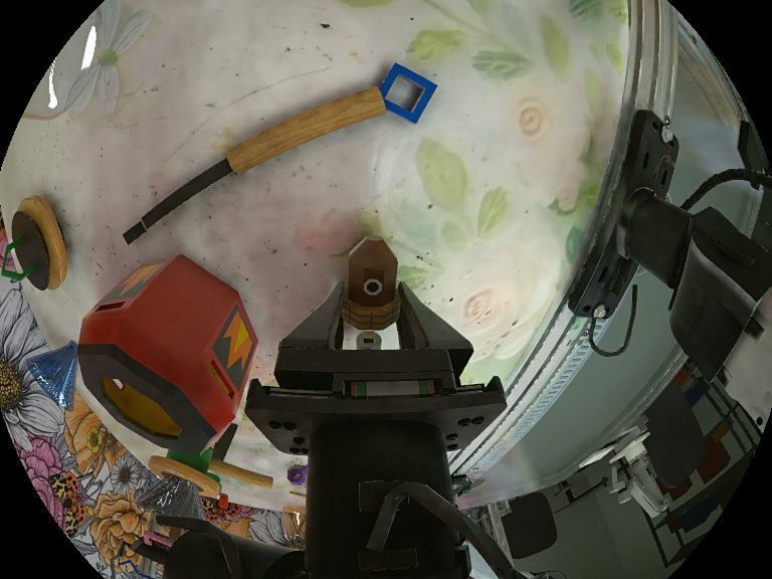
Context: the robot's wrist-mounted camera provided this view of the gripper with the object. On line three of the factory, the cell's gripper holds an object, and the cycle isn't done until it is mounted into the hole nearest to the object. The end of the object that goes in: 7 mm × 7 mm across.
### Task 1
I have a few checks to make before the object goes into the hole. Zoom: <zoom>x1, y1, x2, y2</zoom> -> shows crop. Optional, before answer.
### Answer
<zoom>330, 270, 440, 380</zoom>
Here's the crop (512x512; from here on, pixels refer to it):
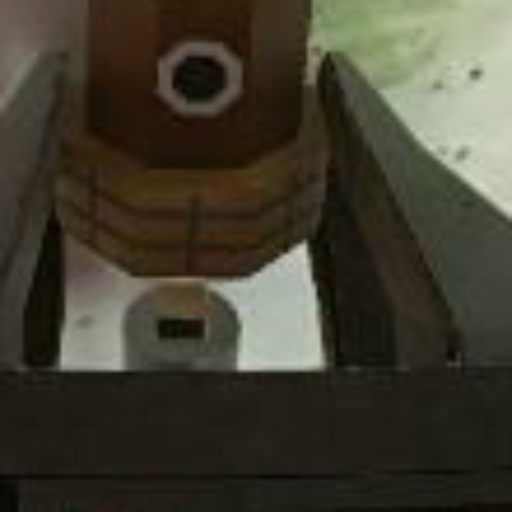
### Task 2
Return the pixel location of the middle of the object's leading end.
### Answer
[181, 303]
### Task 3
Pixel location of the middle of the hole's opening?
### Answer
[181, 322]
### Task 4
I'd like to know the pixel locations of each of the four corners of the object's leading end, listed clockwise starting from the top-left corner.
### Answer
[158, 288], [204, 289], [206, 319], [158, 318]
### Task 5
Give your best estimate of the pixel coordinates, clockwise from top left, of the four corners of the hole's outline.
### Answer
[155, 305], [205, 305], [208, 339], [157, 340]
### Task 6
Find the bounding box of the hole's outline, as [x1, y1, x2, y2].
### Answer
[155, 305, 208, 340]
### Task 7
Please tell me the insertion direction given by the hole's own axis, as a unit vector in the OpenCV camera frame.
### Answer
[-0.07, 0.85, 0.52]
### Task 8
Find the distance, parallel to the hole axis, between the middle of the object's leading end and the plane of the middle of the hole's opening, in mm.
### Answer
8.8 mm
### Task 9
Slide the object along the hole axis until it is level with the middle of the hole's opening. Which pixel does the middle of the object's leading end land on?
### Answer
[180, 346]
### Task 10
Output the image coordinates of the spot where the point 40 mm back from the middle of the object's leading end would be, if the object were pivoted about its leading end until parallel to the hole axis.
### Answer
[190, 70]
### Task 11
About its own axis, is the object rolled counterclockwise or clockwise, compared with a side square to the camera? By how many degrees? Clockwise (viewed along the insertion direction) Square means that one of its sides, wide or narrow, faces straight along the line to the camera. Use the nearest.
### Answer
Can't tell exactly from this view: probably between 27 deg clockwise and 10 deg counterclockwise. I'd look again from closer, or from another side.
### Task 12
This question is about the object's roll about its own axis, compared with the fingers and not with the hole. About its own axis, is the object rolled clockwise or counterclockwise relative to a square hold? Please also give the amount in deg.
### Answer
Unclear from this view: probably between 11 deg clockwise and 25 deg counterclockwise. A closer look or another angle would help.
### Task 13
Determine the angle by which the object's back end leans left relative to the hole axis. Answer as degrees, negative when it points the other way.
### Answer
-1
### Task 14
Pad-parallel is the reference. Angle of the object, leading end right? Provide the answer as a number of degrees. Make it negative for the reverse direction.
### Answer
-1
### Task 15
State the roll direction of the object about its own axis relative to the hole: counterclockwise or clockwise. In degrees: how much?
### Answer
Can't tell exactly from this view: probably between 26 deg clockwise and 11 deg counterclockwise. I'd look again from closer, or from another side.
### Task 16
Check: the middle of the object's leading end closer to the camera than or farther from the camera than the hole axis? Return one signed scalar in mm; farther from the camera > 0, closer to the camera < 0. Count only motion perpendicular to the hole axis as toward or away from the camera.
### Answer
-5.5
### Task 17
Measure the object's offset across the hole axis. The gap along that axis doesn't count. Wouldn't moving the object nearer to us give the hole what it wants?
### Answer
No
